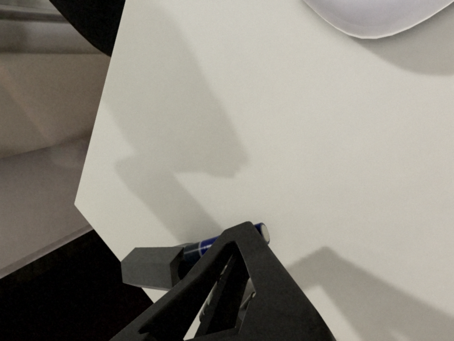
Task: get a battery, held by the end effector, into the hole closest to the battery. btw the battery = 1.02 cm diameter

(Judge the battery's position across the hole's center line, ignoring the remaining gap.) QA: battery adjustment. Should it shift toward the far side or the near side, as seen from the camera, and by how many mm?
Far side, 2.7 mm
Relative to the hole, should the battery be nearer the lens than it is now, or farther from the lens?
Farther
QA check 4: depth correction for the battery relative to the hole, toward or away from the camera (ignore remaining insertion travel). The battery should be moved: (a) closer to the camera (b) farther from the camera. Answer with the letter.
b
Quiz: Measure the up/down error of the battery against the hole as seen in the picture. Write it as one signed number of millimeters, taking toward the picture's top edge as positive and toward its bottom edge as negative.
+7.2 mm
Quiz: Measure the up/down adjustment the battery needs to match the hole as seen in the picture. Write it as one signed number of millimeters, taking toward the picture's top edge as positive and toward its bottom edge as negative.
-7.2 mm
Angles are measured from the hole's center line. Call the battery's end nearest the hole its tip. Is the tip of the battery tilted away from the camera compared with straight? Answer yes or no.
no
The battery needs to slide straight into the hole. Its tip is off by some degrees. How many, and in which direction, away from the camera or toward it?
10 degrees, toward the camera.
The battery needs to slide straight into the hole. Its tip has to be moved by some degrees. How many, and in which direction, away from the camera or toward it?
10 degrees, away from the camera.
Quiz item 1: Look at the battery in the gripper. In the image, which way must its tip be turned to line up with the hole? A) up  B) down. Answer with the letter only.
A
